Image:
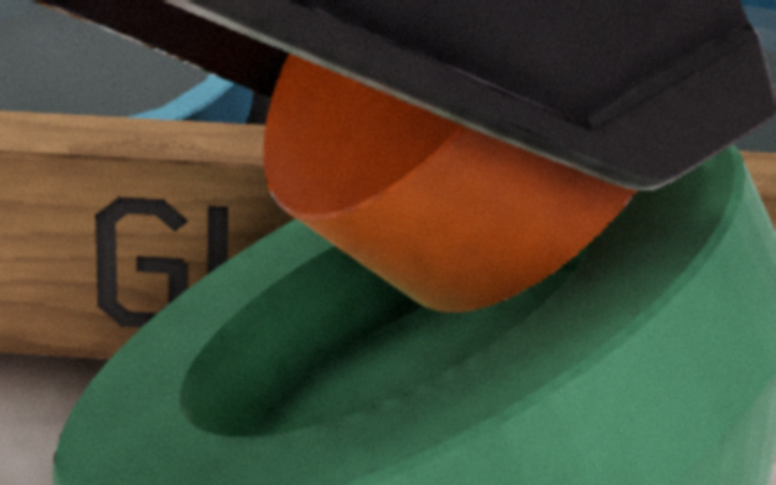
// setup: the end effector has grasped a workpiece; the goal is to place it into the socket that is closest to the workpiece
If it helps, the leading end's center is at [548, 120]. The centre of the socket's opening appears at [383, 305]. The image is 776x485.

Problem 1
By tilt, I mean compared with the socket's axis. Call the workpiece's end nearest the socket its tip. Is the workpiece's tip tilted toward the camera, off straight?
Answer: No.
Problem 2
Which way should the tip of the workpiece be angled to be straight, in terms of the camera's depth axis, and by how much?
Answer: Toward the camera, 12°
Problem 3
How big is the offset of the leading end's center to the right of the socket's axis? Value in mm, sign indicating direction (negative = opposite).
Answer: 18.6
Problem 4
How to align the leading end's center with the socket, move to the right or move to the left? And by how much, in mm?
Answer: left, 18.6 mm
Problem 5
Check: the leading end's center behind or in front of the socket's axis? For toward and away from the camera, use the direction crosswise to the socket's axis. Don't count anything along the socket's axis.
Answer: in front
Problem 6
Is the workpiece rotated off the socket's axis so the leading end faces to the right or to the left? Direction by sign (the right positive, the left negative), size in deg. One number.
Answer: 24
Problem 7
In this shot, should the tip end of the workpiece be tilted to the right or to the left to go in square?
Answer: It should be tilted to the left.
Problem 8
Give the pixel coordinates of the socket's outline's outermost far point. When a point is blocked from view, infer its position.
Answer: [357, 234]
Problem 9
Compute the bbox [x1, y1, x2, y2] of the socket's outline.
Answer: [179, 183, 595, 436]
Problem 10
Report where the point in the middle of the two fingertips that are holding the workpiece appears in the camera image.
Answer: [431, 184]
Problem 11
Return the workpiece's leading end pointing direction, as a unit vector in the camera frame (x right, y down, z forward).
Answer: [0.77, 0.48, 0.42]
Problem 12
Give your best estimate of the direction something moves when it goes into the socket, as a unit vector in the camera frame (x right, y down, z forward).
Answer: [0.46, 0.82, 0.35]
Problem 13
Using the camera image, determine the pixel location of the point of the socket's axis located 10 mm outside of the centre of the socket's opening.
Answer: [331, 203]
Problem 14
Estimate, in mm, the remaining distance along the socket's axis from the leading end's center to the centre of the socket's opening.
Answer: 8.6 mm
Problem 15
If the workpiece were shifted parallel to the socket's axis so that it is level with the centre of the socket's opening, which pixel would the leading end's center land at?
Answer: [590, 210]
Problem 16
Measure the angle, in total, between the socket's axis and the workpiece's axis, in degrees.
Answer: 27°
